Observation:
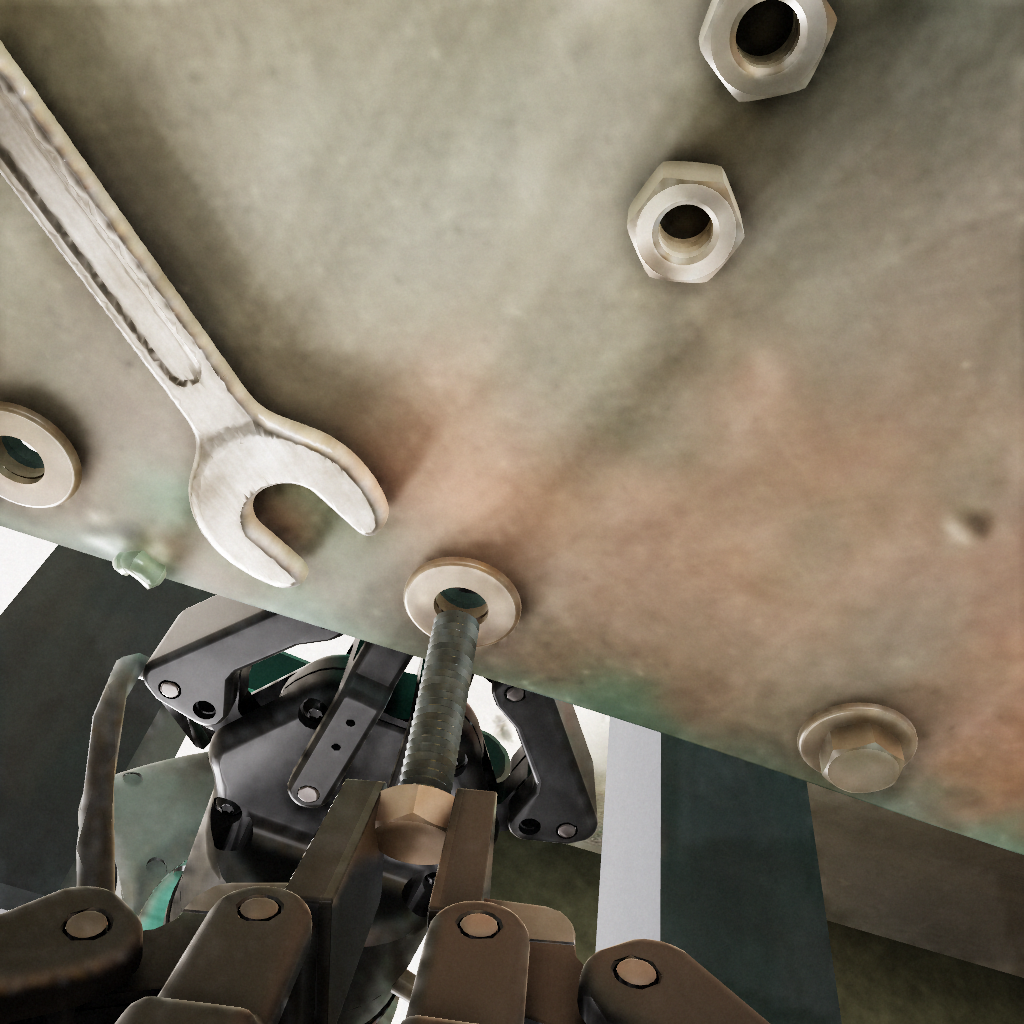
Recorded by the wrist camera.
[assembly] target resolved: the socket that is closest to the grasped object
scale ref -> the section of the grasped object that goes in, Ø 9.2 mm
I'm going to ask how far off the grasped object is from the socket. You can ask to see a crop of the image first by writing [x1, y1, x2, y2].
[360, 530, 590, 760]
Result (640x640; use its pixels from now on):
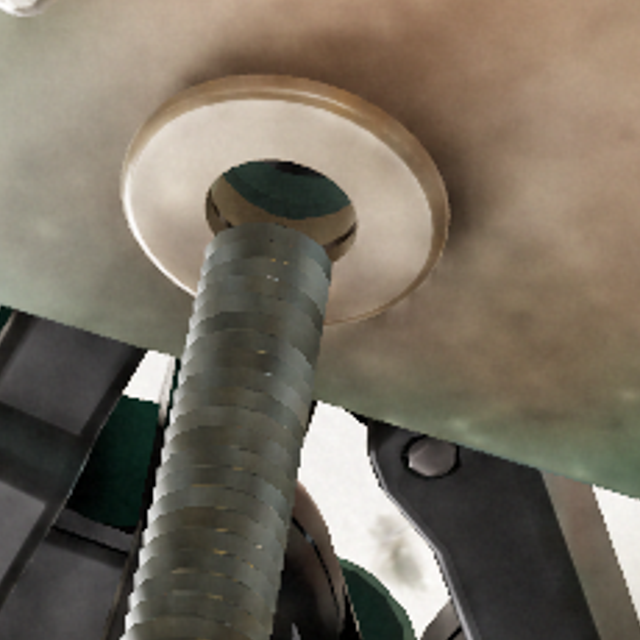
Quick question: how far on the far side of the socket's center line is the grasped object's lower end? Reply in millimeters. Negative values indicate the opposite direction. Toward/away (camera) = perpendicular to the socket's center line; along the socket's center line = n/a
-0.7
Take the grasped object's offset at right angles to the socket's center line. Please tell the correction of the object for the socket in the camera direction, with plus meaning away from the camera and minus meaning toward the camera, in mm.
+0.7 mm
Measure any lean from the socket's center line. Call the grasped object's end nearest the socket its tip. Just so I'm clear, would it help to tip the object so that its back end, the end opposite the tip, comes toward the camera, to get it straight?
Yes
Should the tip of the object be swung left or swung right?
It should be swung right.
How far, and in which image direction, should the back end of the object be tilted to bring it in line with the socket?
3° to the left
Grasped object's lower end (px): (270, 257)
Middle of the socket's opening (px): (281, 215)
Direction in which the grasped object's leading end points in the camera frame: [0.10, -0.67, 0.73]
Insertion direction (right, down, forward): [0.13, -0.60, 0.79]
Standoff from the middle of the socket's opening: 5.1 mm
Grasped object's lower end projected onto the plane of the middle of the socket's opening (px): (282, 208)
